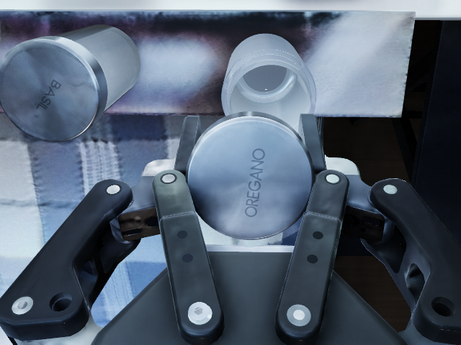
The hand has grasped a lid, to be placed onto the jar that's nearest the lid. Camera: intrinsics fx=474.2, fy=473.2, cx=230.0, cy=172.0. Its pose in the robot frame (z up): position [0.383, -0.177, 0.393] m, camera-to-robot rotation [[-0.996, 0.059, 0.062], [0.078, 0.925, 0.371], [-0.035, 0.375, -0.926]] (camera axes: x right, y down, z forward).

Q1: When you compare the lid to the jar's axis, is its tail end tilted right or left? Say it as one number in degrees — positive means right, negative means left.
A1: +1
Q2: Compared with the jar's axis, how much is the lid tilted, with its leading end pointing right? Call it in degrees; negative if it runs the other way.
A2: -1
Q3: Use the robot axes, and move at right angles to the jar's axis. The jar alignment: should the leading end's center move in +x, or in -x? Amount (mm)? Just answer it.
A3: 9.6 mm -x
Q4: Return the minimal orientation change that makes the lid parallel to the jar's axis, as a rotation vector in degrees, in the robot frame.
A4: [-6, 0, 0]
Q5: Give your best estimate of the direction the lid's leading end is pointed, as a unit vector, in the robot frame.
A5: [0.01, 0.10, -0.99]
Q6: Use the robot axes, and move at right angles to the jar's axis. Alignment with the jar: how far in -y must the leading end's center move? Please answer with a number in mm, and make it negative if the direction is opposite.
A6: +15.6
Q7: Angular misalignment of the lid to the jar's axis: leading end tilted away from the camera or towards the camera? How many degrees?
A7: 6 degrees away
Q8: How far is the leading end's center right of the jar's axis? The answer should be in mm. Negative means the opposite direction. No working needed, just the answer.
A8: -9.9
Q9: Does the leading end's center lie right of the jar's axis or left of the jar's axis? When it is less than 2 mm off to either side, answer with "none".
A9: left
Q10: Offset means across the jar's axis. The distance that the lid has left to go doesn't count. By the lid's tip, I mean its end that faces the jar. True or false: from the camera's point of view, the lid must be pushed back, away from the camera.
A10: False
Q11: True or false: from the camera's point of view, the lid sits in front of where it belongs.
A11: False
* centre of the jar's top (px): [269, 105]
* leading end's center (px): [249, 170]
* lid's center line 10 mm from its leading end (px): [250, 178]
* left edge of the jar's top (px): [224, 109]
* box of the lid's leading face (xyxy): [189, 111, 310, 226]
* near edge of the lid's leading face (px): [244, 111]
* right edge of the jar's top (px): [316, 101]
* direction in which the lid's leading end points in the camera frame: [0.03, -0.28, 0.96]
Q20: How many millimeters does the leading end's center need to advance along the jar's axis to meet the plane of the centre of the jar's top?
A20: Can't tell exactly from nearly end-on: probably 27 to 48 mm. A side view would settle it.
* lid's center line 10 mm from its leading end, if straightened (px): [249, 181]
